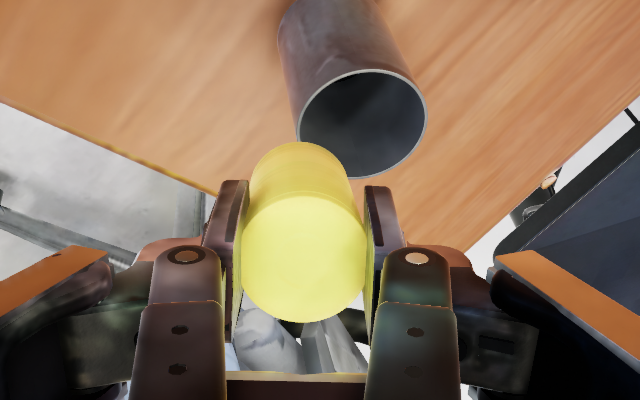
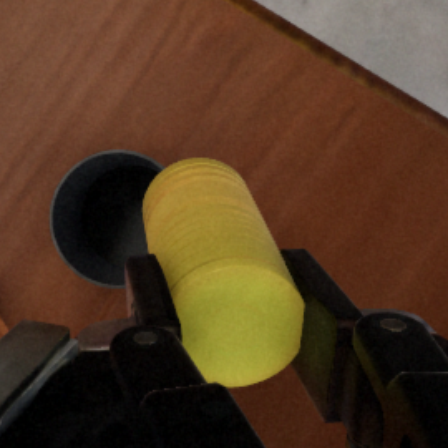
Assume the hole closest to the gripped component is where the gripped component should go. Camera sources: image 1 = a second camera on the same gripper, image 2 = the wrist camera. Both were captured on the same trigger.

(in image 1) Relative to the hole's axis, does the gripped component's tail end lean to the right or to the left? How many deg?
0 degrees

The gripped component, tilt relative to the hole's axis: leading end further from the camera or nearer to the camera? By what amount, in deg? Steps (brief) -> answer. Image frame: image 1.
If it were straight, the gripped component would be seen about 41° from end-on
It's seen about 15° from end-on
Its tail end leans 41 - 15 = 26° nearer to the camera, so its leading end points further from the camera
Answer: Further, 26 degrees

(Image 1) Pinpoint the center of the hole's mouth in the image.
(362, 127)

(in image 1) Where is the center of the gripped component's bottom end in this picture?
(299, 190)

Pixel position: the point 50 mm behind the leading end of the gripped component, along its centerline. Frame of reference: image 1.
(302, 247)

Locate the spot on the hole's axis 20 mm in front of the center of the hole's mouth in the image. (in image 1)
(375, 165)

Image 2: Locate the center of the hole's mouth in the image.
(117, 219)

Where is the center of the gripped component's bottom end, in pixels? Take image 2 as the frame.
(195, 207)

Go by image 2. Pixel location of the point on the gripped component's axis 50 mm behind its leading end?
(227, 305)

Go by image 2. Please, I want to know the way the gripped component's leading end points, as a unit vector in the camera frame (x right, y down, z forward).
[0.00, -0.43, 0.90]

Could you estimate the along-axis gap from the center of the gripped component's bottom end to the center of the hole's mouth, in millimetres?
25.7 mm

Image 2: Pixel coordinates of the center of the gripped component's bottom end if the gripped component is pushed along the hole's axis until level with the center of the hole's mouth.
(195, 207)

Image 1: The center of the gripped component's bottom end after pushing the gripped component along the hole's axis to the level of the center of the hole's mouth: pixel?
(288, 139)
